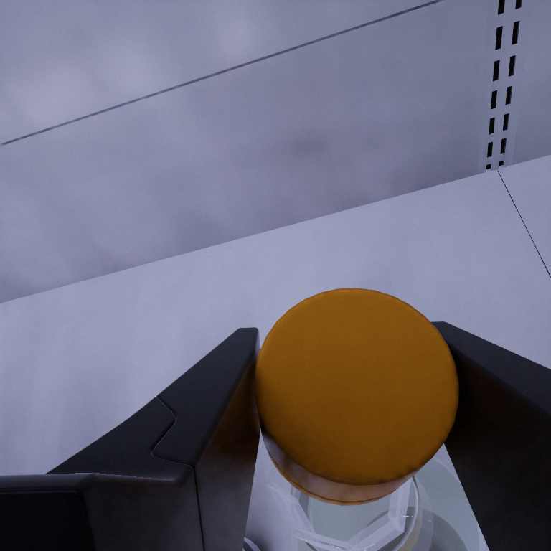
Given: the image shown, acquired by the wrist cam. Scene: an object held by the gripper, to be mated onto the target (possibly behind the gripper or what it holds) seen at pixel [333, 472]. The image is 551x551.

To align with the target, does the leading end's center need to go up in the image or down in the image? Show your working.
Leading end at (343, 416), target at (333, 472)
Gap along the axis ≈ 5.1 mm
Pushed straight on, it lands at (347, 423)
Its miss has a component of 47.3 px up in the image
Scale that way ≈ 4.91 px/mm
Offset = 47.3 / 4.91 = 9.6 mm
So: Down
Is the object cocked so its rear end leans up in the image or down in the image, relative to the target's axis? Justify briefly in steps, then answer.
Leading end at (343, 416)
20 mm back along its center line: (352, 387)
If it were straight, that would be at (323, 381)
The difference has a component of 8.0 px down in the image
At about 5.56 px/mm, that's 8.0 / 5.56 = 1.4 mm
Its rear end leans asin(1.4 / 20) = 4° that way, so its leading end points up in the image
So: Down
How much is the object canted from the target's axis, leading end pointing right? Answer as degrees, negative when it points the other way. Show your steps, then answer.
Leading end at (343, 416)
20 mm back along its center line: (352, 387)
If it were straight, that would be at (323, 381)
The difference has a component of 28.2 px right
At about 5.78 px/mm, that's 28.2 / 5.78 = 4.9 mm
Its rear end leans asin(4.9 / 20) = 14° that way, so its leading end points left
So: -14
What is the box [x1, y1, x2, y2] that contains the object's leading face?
[260, 339, 427, 506]
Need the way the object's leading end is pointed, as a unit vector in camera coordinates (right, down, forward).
[0.03, 0.48, 0.88]
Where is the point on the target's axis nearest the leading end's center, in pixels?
(328, 466)
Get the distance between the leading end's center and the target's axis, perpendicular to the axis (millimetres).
10.3 mm
